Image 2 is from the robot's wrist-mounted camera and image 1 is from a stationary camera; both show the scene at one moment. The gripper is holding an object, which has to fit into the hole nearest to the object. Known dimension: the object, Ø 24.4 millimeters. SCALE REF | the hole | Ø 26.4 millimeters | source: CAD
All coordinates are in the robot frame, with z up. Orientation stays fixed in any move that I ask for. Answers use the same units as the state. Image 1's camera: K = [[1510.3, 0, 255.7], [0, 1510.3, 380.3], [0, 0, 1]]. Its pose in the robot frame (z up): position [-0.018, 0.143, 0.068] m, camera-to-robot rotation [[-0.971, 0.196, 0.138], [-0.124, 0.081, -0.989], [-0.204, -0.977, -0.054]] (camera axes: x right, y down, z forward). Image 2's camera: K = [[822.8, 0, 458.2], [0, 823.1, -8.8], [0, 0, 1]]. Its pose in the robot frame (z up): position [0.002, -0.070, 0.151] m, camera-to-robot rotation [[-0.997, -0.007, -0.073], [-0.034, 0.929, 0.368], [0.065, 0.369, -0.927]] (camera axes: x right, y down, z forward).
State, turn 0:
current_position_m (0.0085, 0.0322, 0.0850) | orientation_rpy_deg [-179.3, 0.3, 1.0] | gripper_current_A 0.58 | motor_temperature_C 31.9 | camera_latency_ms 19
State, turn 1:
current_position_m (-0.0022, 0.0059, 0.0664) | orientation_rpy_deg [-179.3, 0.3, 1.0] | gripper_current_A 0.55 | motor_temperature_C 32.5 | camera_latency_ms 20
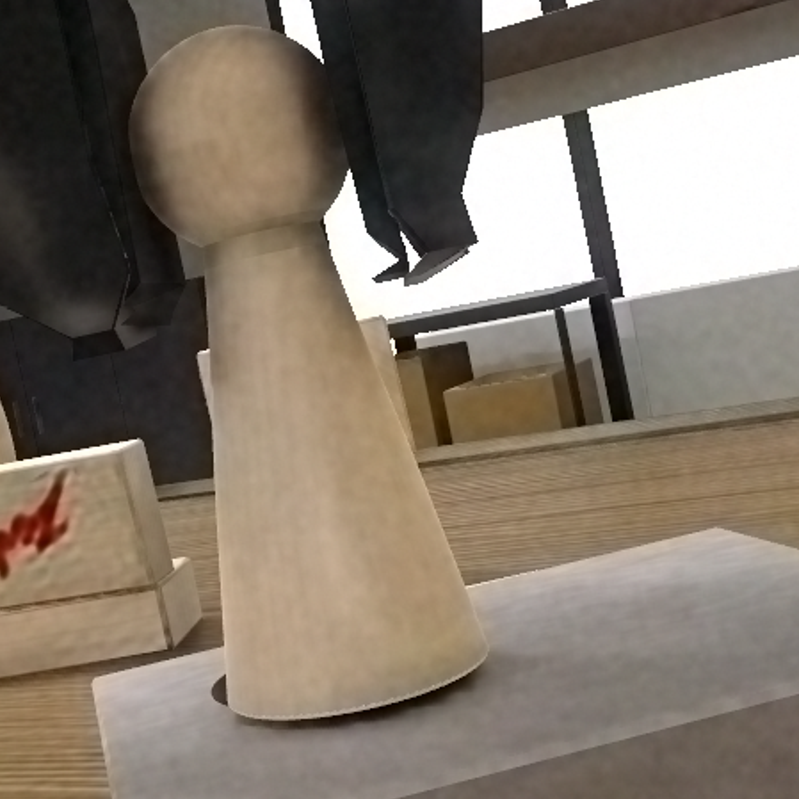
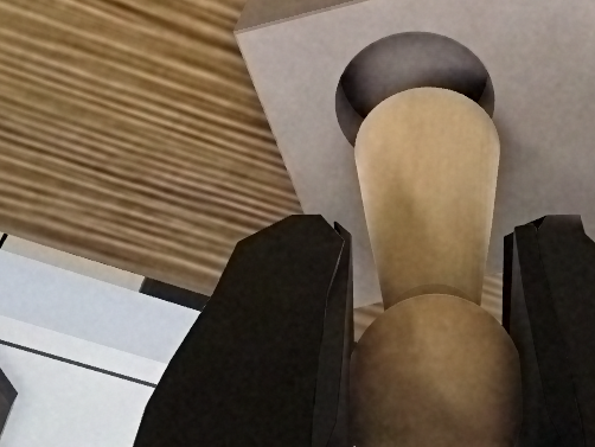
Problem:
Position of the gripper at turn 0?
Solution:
(0.0085, 0.0322, 0.0850)
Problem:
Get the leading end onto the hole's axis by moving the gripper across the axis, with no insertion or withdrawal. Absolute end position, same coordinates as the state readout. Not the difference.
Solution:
(0.0000, -0.0026, 0.0664)
